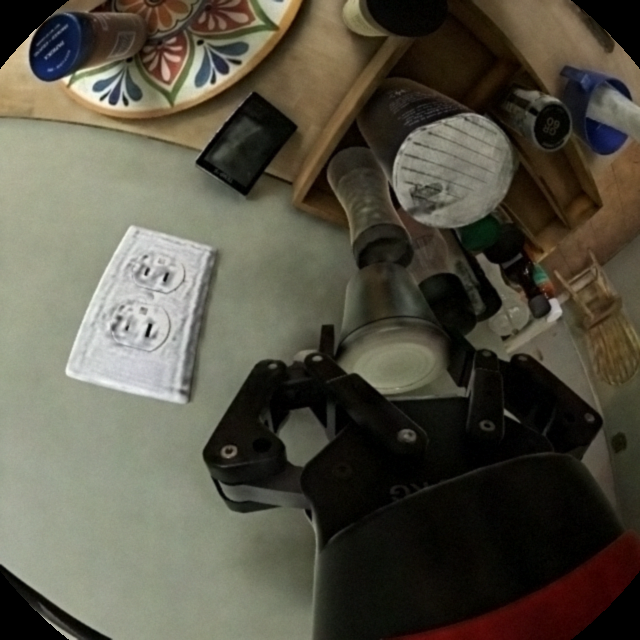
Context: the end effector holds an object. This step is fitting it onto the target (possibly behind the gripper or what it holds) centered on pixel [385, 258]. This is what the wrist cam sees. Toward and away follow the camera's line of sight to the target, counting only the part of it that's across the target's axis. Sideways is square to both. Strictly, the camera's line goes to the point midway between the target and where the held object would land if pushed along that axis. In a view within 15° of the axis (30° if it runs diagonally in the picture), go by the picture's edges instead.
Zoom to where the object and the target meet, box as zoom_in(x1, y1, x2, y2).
zoom_in(260, 200, 500, 440)
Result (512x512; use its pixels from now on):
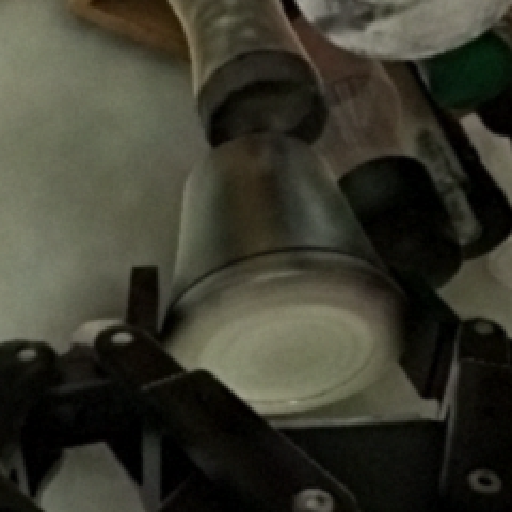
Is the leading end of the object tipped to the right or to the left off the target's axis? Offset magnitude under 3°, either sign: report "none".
none
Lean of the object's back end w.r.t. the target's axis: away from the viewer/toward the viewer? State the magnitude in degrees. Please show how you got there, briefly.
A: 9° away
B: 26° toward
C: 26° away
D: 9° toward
If it were straight, the object would be seen about 52° from end-on
It's seen about 43° from end-on
Its back end leans 52 - 43 = 9° toward the viewer, so its leading end points away from the viewer
Answer: D
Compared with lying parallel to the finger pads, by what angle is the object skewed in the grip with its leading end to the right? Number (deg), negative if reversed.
0
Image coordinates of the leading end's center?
(259, 194)
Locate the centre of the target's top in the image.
(267, 124)
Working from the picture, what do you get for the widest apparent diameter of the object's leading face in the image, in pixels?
150 px
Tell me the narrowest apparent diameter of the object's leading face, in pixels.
112 px
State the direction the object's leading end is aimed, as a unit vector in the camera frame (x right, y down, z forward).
[0.03, -0.74, 0.68]
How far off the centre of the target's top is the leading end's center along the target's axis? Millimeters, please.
28.7 mm
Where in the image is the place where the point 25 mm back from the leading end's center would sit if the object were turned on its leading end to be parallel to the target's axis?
(274, 260)
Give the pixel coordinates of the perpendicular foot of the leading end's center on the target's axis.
(286, 188)
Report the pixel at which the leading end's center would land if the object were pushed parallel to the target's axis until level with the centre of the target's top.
(243, 130)
